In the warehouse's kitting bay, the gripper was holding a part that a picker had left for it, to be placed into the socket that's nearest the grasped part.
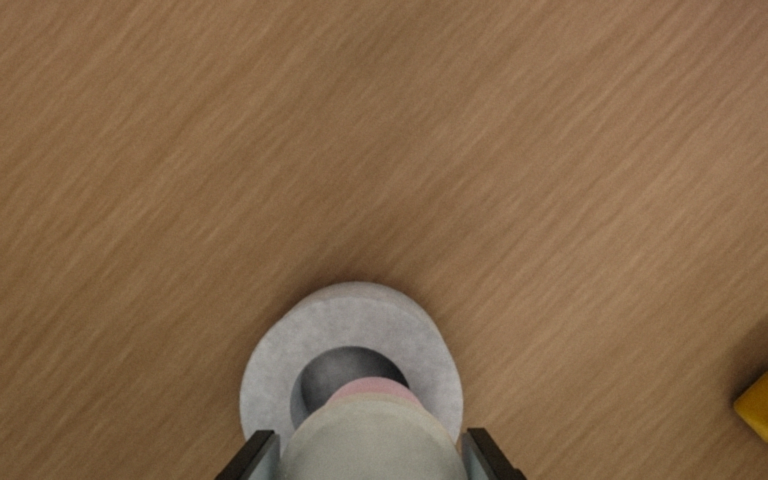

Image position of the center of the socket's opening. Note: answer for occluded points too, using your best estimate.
x=351, y=406
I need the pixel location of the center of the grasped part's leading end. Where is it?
x=373, y=433
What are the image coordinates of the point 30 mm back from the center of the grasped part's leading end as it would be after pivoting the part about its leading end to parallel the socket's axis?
x=370, y=479
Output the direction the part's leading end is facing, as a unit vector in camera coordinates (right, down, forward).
[-0.01, 0.06, 1.00]
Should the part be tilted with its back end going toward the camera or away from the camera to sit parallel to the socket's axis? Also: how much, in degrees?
away, 6°
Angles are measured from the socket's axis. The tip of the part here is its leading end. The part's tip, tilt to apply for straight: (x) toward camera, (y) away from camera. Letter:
x
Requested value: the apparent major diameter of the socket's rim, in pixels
123 px
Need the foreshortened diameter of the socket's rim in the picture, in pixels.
120 px
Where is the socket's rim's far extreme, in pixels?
x=344, y=466
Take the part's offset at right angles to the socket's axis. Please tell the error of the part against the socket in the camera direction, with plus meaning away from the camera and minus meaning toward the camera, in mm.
+7 mm
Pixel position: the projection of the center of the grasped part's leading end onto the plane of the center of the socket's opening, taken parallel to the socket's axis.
x=373, y=426
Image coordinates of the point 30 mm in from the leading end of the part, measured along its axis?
x=371, y=469
